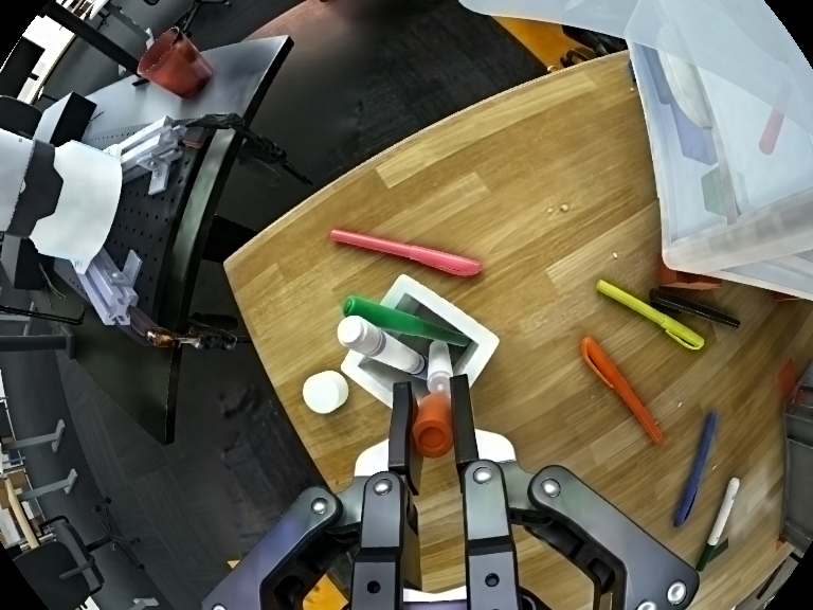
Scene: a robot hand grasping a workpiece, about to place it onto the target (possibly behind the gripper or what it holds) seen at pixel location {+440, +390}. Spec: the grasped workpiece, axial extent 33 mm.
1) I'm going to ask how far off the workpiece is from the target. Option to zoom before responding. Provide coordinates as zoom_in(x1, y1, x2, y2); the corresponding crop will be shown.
zoom_in(380, 360, 490, 470)
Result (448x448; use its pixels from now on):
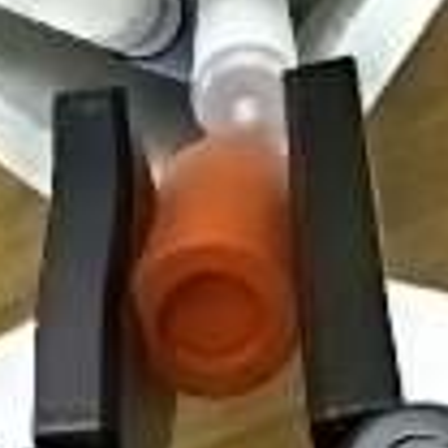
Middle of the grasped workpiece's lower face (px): (230,205)
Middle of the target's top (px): (247,123)
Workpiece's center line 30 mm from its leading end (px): (214,309)
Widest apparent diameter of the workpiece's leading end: 151 px
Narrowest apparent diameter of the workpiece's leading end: 141 px
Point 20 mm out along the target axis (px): (235,163)
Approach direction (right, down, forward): [0.17, 0.05, 0.98]
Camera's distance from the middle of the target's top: 16.0 cm
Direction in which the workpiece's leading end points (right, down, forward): [0.13, 0.03, 0.99]
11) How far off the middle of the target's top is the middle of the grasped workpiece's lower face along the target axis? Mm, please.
Unclear from nearly end-on: roughly 11 to 28 mm. A side view would settle it.
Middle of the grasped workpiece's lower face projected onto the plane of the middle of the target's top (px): (243,157)
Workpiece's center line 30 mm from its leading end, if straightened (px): (202,301)
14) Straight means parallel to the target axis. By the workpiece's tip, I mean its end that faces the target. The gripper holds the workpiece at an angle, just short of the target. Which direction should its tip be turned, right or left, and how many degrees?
Right, 2 degrees
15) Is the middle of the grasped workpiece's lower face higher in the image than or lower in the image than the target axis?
Lower
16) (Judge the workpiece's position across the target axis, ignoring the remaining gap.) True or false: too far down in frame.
True
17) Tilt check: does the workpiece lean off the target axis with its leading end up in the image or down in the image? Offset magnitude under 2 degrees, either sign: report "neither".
neither
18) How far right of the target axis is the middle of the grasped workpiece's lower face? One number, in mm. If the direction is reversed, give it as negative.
-0.4
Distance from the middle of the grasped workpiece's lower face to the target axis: 4.4 mm
